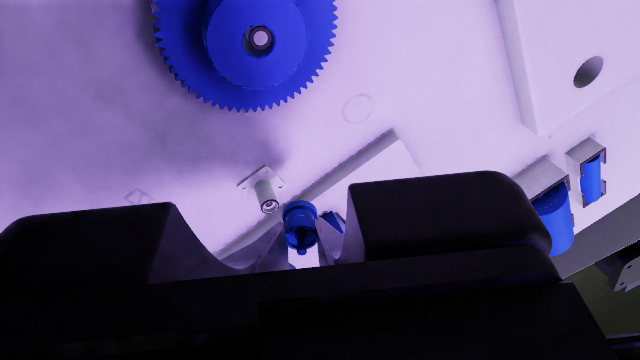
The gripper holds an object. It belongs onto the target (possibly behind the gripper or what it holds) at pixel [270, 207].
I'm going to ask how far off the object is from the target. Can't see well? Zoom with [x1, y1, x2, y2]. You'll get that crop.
[210, 150, 330, 270]
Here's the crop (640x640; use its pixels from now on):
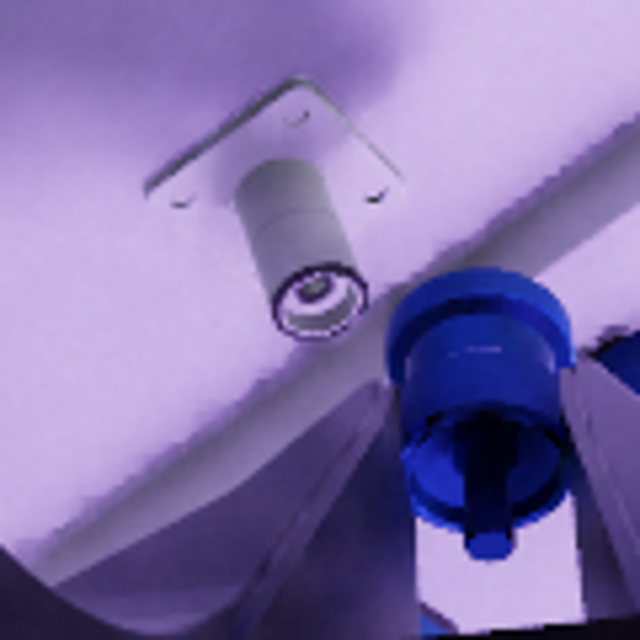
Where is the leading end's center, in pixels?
[478, 335]
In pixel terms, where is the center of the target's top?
[320, 305]
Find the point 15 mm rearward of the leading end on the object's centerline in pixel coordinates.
[485, 472]
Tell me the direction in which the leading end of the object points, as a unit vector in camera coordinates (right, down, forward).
[-0.07, -0.60, 0.80]
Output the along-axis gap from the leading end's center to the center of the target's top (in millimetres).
13.4
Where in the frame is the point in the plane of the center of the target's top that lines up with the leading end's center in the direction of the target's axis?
[431, 228]
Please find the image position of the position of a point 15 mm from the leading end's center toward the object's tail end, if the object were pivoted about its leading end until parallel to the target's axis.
[538, 471]
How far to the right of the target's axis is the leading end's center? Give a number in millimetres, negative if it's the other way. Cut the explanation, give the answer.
10.9
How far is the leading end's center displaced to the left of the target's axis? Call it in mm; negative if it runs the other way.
-10.9
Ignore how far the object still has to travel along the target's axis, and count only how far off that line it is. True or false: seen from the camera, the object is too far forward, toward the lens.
True
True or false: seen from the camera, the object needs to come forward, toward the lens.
False
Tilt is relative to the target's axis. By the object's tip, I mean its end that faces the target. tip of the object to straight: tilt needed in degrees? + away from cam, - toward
-6°
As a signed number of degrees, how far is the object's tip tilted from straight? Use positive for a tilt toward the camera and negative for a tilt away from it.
-6°
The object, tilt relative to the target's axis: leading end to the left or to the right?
Right
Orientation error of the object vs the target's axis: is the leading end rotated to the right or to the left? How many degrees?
14° right
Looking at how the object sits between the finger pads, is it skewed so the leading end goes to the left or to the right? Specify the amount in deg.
0°
